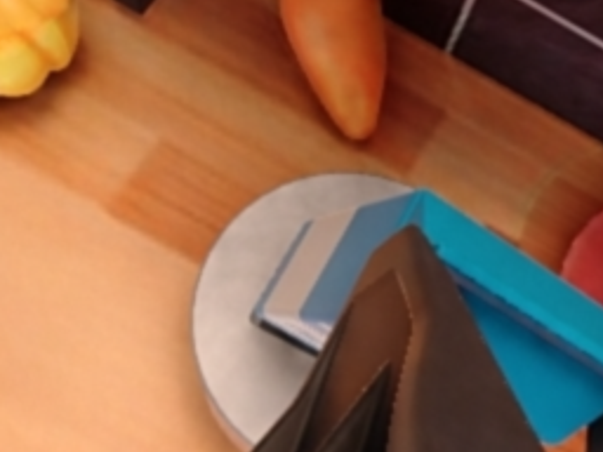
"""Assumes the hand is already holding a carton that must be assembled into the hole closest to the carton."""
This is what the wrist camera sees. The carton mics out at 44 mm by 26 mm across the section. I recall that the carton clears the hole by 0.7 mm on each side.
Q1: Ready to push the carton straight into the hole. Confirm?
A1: No. Swing the carton's tail end 11 degrees to the left and 13 degrees toward the top of the picture, pivoting on its lower end. Then slide it straight in.
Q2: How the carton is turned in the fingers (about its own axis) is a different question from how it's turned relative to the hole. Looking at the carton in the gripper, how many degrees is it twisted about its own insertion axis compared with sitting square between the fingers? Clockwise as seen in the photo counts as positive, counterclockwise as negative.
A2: 5°
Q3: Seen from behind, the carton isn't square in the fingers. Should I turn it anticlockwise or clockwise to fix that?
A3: anticlockwise
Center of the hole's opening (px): (353,316)
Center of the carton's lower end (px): (355,310)
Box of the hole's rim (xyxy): [246, 229, 454, 406]
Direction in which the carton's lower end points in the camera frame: [-0.39, 0.05, 0.92]
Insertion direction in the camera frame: [-0.21, 0.30, 0.93]
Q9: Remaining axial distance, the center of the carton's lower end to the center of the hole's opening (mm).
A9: Can't tell exactly when looking along the axis: probably 4 to 27 mm. A look from the side would settle it.
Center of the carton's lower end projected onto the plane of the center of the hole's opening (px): (351,317)
